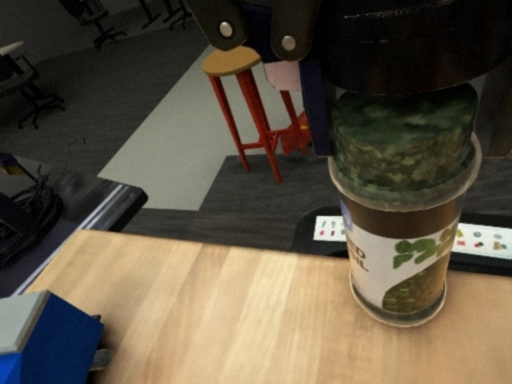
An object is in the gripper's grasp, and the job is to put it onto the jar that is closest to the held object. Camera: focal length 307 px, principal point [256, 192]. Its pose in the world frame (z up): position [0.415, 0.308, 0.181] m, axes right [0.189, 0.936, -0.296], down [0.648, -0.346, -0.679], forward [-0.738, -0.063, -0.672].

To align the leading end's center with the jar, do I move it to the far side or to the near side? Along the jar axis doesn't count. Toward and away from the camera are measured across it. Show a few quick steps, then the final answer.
Leading end at [407, 56], jar at [398, 103]
Gap along the axis ≈ 10.7 mm
Pushed straight on, it lands at [405, 88]
Its miss has a component of 14.0 px to the far side
Scale that way ≈ 1.68 px/mm
Offset = 14.0 / 1.68 = 8.3 mm
Answer: Near side
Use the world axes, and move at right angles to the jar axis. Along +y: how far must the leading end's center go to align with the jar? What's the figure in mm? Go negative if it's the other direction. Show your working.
Move right ≈ -2.0 mm, along [0.50, 0.87, 0.00]
Move to the far side ≈ -8.3 mm, along [-0.87, 0.50, 0.00]
y: -2.0 × 0.87 + -8.3 × 0.5 = -5.9 mm
Answer: -5.9
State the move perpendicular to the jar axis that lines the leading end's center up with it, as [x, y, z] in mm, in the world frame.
[6.2, -5.9, 0.0]
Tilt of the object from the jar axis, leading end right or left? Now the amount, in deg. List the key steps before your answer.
Leading end at [407, 56]
10 mm back along its center line: [408, 21]
If it were straight, that would be at [408, 22]
The difference has a component of 0.7 px right
At about 3.99 px/mm, that's 0.7 / 3.99 = 0.2 mm
Its rear end leans asin(0.2 / 10) = 1° that way, so its leading end points left
Answer: Left, 1°
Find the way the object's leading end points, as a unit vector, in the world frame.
[0.06, -0.06, -1.00]
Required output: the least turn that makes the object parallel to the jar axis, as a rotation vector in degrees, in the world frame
[3, 4, 0]
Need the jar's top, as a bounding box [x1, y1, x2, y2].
[331, 70, 478, 145]
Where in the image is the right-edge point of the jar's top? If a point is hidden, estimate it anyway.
[478, 96]
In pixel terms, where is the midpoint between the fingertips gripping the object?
[400, 147]
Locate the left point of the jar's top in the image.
[332, 109]
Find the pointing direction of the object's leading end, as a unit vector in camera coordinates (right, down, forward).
[0.25, 0.74, 0.63]
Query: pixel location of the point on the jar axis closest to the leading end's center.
[399, 71]
